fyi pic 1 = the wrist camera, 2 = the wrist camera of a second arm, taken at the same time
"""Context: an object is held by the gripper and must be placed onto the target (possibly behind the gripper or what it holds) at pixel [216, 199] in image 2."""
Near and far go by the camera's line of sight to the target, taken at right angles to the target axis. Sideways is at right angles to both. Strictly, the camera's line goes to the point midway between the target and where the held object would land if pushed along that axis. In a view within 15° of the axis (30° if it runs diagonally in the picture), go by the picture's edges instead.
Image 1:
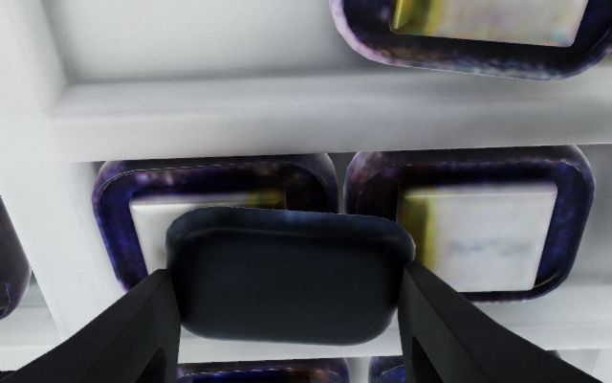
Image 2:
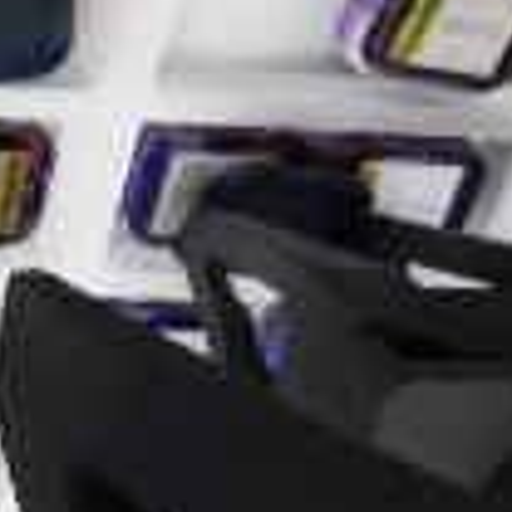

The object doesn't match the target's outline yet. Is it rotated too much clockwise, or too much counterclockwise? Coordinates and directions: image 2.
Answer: It's rotated too much clockwise.

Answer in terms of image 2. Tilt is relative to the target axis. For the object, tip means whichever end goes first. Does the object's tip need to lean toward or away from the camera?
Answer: It needs to lean away from the camera.

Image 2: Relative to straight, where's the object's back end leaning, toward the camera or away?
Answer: It's leaning away from the camera.

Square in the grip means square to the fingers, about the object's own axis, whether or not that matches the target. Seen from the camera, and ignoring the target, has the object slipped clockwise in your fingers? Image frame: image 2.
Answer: Yes

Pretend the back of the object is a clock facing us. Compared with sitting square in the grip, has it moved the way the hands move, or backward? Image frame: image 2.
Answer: It has moved the way the hands move, 7°.

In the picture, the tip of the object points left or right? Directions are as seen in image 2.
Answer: right

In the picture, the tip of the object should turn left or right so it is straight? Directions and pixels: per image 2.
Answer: left

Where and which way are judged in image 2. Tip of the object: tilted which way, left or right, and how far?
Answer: 5° to the right

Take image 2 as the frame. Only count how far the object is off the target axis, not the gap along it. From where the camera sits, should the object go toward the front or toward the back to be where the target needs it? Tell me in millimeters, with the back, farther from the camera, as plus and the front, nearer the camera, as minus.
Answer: -13.0 mm

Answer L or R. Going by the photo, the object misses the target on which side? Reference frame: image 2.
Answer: R

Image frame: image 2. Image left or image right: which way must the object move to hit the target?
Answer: Image left

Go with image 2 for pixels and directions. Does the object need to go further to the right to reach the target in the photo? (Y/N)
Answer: N
